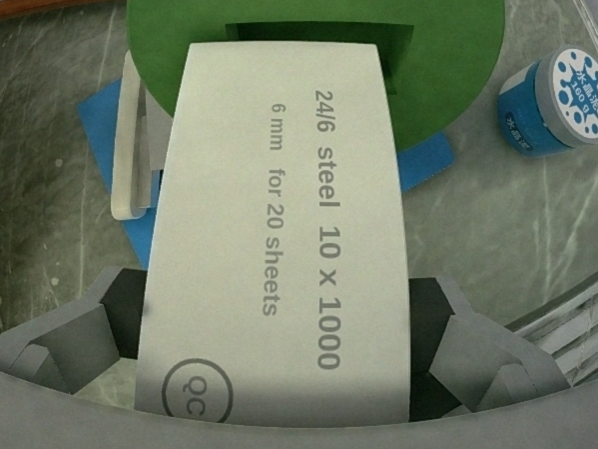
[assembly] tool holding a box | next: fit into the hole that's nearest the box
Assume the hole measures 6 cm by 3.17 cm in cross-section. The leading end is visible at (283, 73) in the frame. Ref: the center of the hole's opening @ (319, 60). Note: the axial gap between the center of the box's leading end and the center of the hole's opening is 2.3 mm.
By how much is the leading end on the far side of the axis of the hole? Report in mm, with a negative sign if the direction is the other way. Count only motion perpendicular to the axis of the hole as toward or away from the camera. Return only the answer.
+3.5
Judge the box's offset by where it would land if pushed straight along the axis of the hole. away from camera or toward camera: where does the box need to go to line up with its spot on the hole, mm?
toward camera, 3.5 mm
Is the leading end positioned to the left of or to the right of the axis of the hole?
left
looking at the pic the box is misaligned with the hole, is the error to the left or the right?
to the left
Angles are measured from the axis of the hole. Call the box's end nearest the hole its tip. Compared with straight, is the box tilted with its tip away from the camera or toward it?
It's tilted with its tip toward the camera.
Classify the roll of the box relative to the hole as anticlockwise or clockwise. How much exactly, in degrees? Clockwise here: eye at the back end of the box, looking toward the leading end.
clockwise, 2 degrees
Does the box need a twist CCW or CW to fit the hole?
It needs a 2° twist CCW.
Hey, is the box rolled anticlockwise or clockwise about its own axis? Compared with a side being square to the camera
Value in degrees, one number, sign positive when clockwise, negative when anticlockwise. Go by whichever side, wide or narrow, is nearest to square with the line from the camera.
-1
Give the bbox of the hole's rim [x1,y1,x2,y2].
[224, 23, 414, 94]
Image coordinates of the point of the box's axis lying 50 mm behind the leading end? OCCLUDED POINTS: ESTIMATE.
(280, 212)
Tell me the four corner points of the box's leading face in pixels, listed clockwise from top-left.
(189, 42), (376, 43), (361, 102), (206, 100)
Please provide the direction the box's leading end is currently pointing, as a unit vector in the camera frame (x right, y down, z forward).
[0.06, -0.90, 0.44]
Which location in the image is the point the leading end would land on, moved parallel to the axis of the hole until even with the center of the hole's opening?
(283, 68)
